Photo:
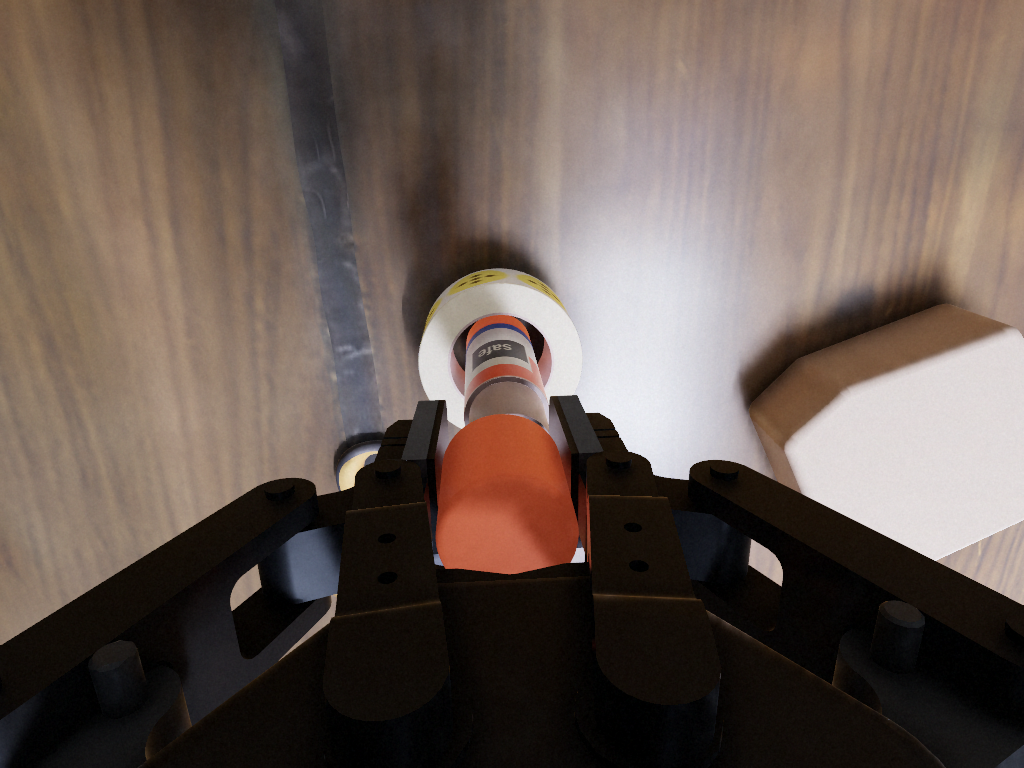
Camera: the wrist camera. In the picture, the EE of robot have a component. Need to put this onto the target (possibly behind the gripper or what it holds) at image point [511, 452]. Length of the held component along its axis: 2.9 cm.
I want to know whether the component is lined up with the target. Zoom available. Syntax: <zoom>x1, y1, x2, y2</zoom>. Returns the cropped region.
<zoom>300, 250, 620, 570</zoom>
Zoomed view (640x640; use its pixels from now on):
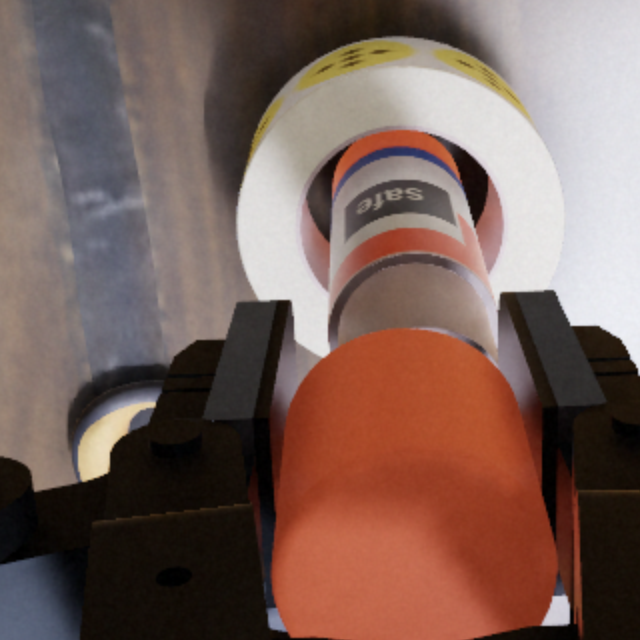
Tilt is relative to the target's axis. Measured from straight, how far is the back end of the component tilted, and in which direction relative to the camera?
2°, toward the camera
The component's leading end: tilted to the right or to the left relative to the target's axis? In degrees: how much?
0 degrees
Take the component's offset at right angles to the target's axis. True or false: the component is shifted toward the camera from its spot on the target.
True
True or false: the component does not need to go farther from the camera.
False
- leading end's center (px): (403, 437)
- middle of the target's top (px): (423, 404)
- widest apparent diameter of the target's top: 172 px
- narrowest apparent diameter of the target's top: 151 px
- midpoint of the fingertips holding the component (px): (399, 387)
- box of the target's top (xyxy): [336, 326, 508, 479]
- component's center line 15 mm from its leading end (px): (409, 505)
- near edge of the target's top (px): (415, 326)
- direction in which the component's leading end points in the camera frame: [-0.05, -0.34, 0.94]
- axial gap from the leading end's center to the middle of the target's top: 30.0 mm
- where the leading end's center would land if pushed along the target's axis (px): (394, 328)
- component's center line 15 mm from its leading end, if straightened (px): (410, 510)
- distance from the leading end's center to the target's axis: 12.4 mm
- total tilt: 2 degrees
